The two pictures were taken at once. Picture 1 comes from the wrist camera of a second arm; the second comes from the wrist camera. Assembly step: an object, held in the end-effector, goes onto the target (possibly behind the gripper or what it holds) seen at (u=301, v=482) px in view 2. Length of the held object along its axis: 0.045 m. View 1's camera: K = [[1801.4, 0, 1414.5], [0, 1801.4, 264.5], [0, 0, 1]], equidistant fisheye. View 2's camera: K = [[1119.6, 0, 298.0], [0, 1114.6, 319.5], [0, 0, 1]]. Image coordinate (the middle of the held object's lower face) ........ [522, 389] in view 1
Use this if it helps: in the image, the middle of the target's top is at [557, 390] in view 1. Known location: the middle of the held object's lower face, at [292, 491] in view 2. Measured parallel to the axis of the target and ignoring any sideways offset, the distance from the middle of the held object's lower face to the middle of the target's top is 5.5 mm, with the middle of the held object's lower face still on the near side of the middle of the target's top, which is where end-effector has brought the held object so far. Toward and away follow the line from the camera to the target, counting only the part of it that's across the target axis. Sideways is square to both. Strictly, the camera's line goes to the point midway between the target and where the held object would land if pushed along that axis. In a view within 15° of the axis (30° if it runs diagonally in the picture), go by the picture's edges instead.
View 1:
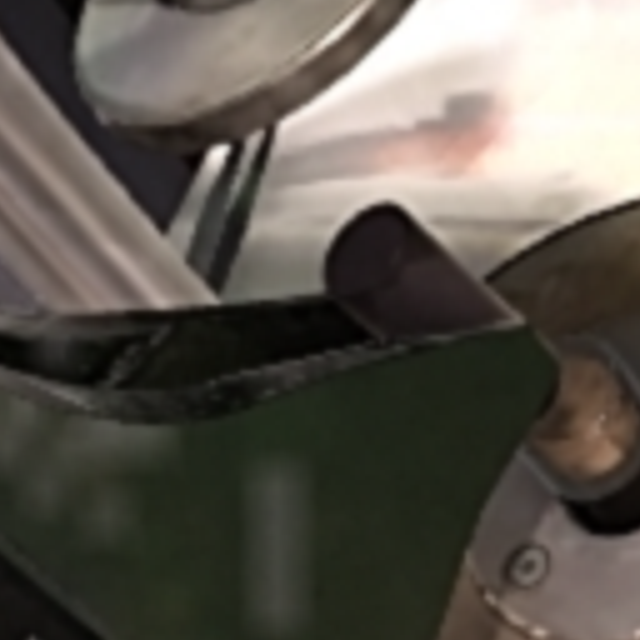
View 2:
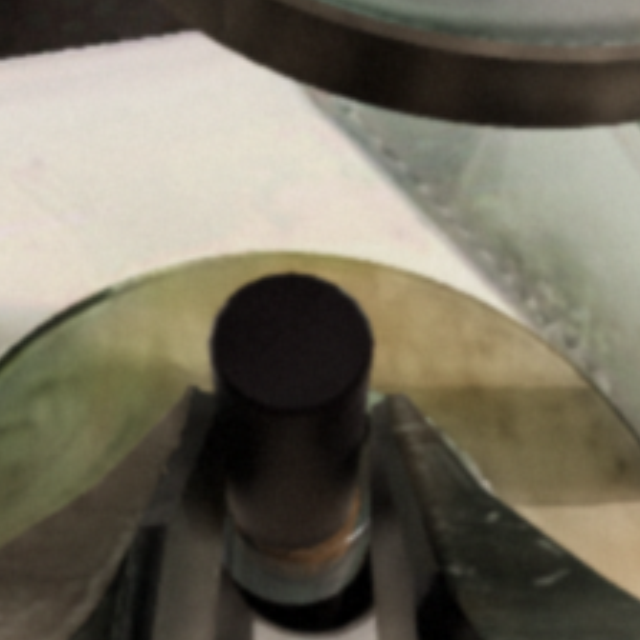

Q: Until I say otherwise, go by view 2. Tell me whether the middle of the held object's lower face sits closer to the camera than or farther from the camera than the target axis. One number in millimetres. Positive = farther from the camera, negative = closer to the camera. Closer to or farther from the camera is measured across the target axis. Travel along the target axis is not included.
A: -5
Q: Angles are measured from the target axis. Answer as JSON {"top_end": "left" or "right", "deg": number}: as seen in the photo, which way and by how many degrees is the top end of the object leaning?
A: {"top_end": "left", "deg": 3.9}
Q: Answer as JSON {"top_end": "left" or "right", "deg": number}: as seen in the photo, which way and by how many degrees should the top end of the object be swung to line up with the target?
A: {"top_end": "right", "deg": 3.9}
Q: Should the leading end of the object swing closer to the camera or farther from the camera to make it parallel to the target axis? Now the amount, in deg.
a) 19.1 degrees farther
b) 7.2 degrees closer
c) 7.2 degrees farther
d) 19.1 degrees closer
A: b
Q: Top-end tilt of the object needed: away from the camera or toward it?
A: The top end needs tilting 7.2° away from the camera.
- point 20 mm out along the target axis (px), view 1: [506, 324]
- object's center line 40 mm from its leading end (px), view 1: [381, 265]
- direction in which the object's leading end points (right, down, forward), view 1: [0.18, 0.52, 0.83]
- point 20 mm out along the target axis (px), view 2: [316, 412]
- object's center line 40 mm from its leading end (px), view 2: [291, 360]
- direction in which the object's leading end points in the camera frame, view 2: [0.00, 0.50, 0.87]
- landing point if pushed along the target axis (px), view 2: [288, 508]
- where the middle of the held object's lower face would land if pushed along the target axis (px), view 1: [535, 406]
